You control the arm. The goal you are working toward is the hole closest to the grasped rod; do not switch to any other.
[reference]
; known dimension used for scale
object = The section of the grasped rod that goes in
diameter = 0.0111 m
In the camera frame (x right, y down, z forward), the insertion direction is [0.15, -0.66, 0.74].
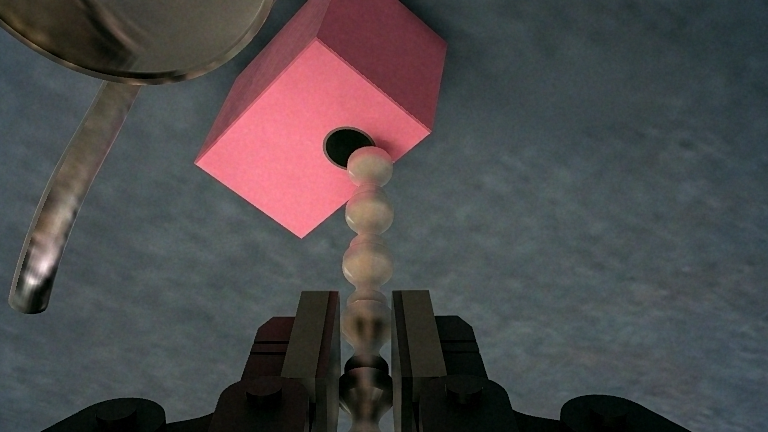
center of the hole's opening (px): (349, 149)
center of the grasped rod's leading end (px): (370, 161)
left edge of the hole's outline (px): (325, 142)
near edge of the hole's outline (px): (354, 130)
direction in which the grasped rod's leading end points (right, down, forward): [0.00, -0.69, 0.72]
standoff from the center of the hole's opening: 4 mm
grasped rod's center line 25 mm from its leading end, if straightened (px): (352, 231)
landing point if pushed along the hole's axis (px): (372, 152)
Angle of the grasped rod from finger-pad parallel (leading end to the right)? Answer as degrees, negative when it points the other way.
1
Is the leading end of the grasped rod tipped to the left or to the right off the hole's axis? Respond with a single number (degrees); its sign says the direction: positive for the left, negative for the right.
8
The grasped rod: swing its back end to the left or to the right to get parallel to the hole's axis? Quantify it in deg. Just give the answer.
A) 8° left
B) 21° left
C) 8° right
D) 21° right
A
